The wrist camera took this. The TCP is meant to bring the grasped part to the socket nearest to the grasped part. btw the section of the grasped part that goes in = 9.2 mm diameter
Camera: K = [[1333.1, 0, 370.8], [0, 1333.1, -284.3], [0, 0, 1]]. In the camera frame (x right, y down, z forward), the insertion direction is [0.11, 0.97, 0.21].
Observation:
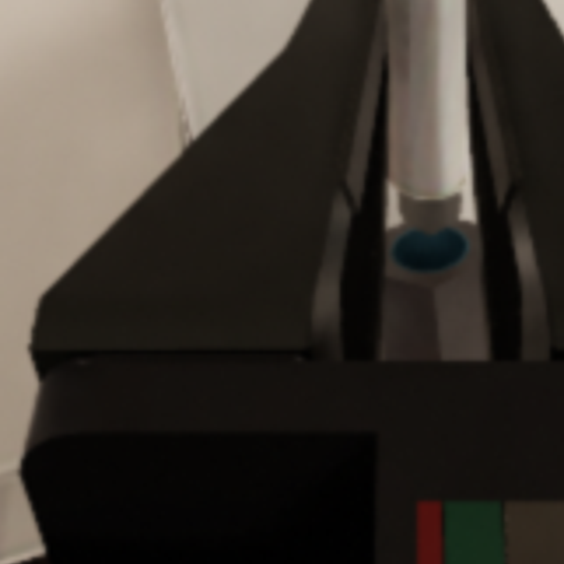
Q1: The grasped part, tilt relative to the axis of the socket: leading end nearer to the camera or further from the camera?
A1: further
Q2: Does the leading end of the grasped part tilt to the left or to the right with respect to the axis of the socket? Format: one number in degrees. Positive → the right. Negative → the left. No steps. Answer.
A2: -4
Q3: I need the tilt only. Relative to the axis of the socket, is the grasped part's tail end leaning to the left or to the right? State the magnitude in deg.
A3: 4° right
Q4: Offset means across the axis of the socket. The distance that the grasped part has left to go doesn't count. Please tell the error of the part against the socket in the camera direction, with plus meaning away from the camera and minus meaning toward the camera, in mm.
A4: +3.0 mm
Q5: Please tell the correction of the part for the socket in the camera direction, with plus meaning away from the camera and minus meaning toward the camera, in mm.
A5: -3.0 mm
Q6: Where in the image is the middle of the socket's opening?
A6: (429, 248)
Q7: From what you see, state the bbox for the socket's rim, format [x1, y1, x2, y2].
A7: [394, 226, 465, 270]
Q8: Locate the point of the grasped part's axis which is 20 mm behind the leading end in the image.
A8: (428, 130)
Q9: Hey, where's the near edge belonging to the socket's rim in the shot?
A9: (432, 270)
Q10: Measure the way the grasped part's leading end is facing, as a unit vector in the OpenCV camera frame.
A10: [0.04, 0.89, 0.45]
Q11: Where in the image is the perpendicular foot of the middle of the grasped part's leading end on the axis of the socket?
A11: (429, 244)
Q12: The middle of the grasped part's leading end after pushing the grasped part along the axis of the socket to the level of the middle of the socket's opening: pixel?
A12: (431, 235)
